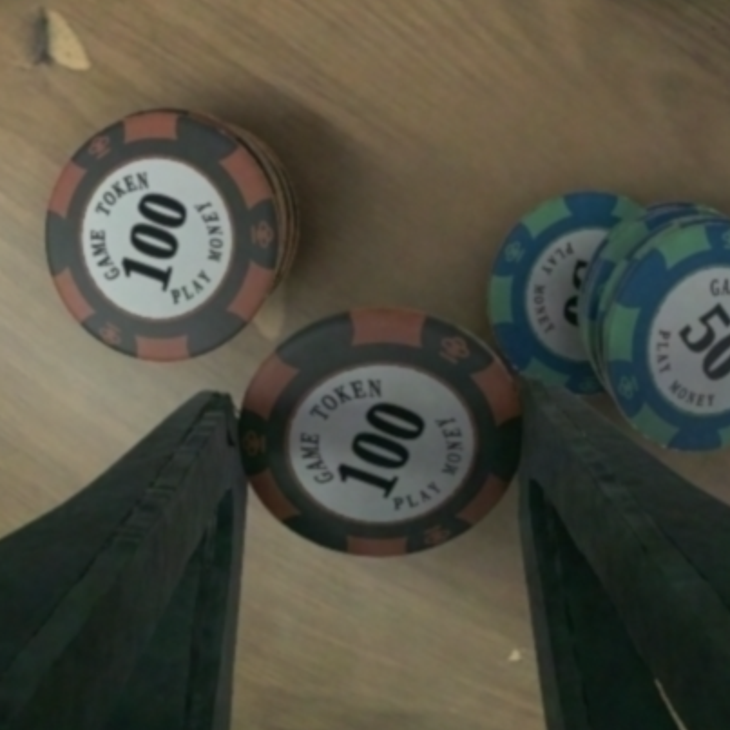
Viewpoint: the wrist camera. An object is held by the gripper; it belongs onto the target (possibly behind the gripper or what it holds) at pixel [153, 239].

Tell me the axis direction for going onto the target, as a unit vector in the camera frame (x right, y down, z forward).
[-0.02, -0.06, 1.00]
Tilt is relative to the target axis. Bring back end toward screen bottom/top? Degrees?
Toward screen top, 10°
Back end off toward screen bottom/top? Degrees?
Toward screen bottom, 10°
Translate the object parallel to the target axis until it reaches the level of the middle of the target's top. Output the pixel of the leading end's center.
[380, 411]
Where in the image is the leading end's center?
[380, 437]
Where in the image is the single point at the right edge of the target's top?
[279, 239]
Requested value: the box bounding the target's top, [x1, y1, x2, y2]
[43, 112, 278, 364]
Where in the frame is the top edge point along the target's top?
[153, 111]
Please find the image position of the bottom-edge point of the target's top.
[158, 364]
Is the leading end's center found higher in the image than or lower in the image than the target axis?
lower
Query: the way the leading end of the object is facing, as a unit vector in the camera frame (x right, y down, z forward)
[-0.03, -0.23, 0.97]
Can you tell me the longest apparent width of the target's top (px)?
252
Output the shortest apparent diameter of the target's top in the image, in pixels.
234
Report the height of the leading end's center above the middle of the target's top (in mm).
12
